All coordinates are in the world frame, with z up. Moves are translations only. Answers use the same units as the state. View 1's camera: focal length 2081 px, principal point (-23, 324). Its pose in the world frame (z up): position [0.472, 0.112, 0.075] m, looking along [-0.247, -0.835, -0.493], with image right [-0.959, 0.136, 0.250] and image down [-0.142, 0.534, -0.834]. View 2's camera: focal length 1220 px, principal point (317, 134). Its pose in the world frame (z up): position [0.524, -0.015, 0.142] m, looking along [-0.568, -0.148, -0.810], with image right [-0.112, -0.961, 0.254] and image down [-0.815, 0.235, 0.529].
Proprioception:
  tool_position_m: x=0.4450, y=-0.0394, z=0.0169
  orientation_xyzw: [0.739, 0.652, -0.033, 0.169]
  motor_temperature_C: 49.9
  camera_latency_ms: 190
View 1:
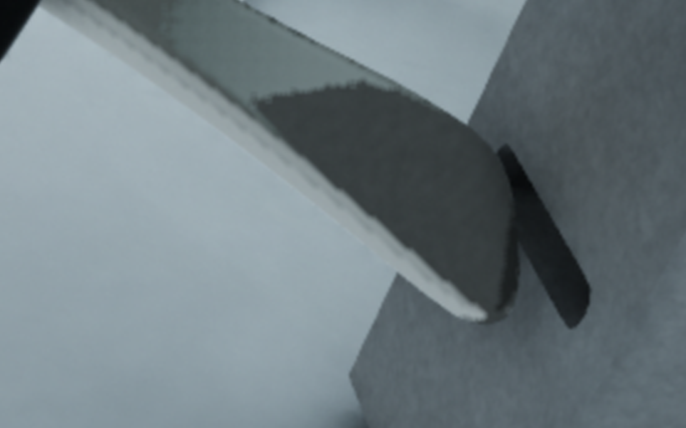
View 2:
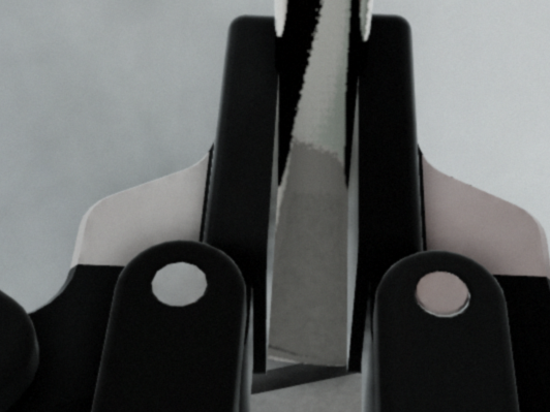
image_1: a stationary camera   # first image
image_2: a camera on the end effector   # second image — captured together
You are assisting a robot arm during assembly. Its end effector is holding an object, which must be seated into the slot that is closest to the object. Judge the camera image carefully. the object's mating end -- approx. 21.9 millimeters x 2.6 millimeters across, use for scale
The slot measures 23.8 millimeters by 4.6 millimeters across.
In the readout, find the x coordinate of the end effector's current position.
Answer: 0.4450
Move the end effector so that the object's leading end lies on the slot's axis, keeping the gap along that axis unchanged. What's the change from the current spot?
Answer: x=0.0000, y=-0.0020, z=0.0011
